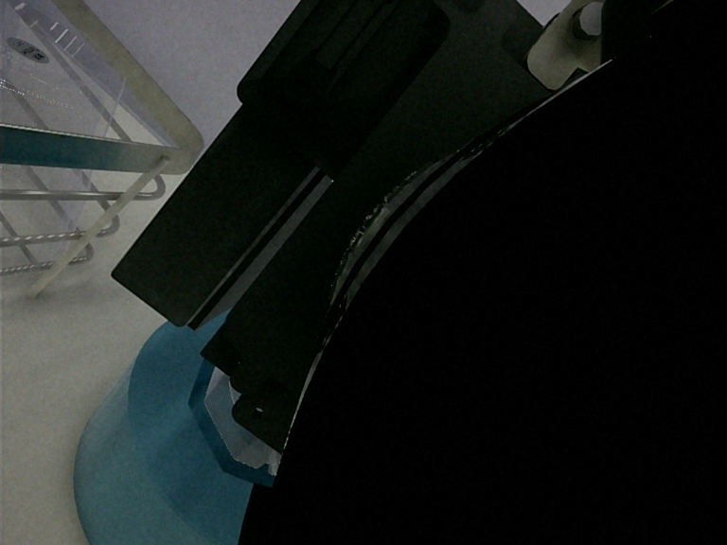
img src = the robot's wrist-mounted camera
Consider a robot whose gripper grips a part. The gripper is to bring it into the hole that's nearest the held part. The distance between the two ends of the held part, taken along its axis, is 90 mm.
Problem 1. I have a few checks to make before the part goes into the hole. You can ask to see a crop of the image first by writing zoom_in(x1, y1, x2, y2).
zoom_in(30, 185, 390, 545)
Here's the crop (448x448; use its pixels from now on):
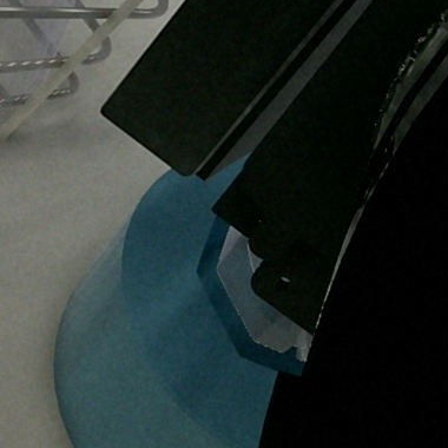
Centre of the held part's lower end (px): (302, 276)
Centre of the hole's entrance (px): (297, 278)
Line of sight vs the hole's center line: 47 degrees
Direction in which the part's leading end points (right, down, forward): [-0.64, 0.66, 0.39]
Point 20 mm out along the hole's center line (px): (329, 248)
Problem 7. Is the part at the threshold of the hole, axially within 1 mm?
No
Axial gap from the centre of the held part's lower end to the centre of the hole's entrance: 6.1 mm
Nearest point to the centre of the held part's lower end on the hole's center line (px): (307, 269)
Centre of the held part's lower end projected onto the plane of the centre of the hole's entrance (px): (292, 285)
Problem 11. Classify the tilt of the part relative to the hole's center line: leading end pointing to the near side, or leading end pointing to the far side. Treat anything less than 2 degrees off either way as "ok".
ok
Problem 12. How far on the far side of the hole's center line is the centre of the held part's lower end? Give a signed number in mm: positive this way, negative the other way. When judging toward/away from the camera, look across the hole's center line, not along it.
-4.1
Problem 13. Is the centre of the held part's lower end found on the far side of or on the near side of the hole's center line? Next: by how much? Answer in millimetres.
4.1 mm to the near side
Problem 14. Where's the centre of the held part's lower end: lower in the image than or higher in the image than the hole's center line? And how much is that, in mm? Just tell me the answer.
0.5 mm lower
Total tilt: 1 degree
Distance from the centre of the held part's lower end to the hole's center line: 4.1 mm
